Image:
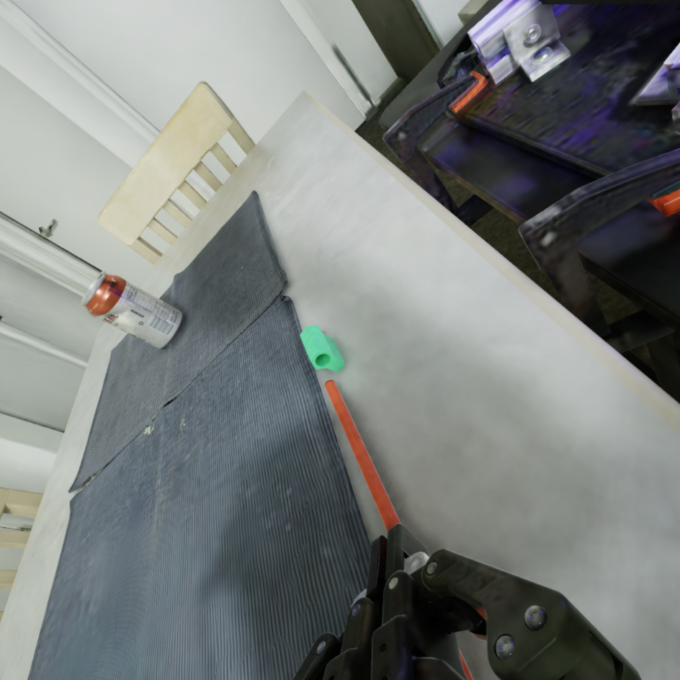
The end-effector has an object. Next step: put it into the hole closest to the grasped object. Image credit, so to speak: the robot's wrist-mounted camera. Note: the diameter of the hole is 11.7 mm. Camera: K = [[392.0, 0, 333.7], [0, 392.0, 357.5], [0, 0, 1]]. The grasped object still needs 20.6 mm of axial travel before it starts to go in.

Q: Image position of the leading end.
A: (329, 383)
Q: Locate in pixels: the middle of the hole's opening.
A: (322, 360)
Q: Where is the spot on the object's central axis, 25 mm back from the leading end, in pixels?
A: (340, 407)
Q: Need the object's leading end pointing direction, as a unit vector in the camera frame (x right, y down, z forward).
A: [-0.30, -0.60, 0.74]
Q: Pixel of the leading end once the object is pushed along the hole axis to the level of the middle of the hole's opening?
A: (322, 366)
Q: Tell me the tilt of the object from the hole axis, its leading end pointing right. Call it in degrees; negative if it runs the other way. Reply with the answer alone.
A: 0
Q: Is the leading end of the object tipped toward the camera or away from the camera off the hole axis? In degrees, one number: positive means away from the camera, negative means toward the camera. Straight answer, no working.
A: 0
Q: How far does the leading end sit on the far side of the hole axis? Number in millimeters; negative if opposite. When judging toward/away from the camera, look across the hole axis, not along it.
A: 5.4
